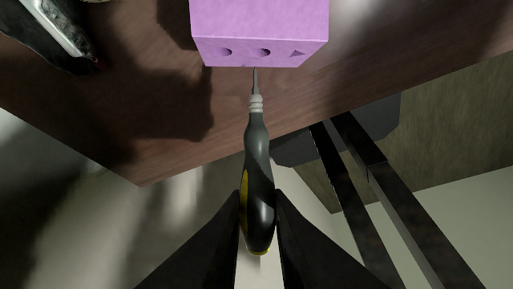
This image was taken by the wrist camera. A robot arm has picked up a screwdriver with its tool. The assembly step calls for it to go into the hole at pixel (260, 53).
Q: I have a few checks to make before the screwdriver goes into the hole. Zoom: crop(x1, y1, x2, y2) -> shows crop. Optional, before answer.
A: crop(200, 40, 310, 150)
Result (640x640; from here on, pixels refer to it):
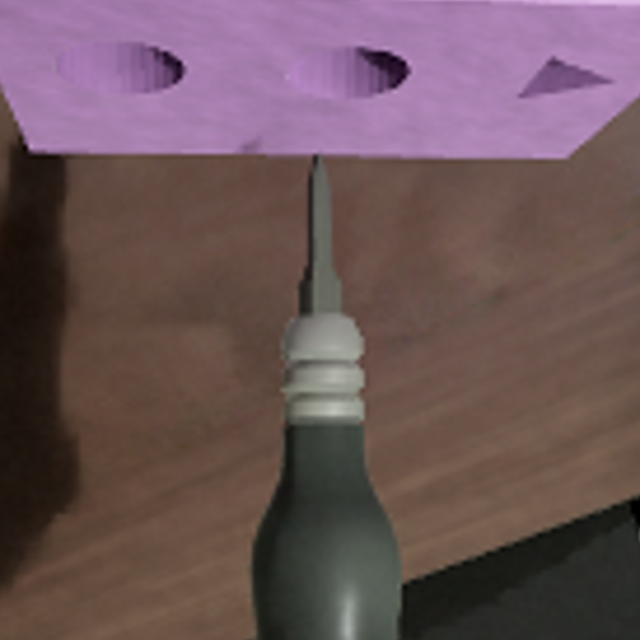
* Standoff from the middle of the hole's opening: 0.004 m
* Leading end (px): [317, 153]
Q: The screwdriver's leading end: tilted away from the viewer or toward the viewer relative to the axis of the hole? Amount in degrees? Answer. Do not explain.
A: 0°
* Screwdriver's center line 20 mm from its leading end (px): [321, 373]
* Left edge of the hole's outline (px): [285, 77]
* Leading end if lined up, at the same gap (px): [348, 125]
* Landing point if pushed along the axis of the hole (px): [316, 107]
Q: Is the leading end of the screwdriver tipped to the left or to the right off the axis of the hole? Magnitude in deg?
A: Right, 1°
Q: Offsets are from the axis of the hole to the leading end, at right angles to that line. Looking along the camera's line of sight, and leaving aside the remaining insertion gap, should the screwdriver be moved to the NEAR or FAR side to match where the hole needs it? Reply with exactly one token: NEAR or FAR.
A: NEAR
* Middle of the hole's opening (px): [347, 75]
